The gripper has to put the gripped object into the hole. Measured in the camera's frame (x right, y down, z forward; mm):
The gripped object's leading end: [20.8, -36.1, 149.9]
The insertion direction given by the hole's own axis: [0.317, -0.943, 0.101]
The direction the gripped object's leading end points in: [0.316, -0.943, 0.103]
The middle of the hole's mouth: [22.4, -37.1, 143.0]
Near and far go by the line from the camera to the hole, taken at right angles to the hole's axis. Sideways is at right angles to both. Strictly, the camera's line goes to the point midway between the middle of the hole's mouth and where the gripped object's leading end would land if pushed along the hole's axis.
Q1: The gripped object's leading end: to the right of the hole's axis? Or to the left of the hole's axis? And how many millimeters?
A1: Left, 1.6 mm

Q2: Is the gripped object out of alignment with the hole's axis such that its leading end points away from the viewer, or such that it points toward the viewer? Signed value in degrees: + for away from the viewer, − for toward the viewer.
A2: 0.1

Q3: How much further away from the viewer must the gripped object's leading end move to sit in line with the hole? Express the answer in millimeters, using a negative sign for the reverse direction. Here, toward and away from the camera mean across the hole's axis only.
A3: -6.9
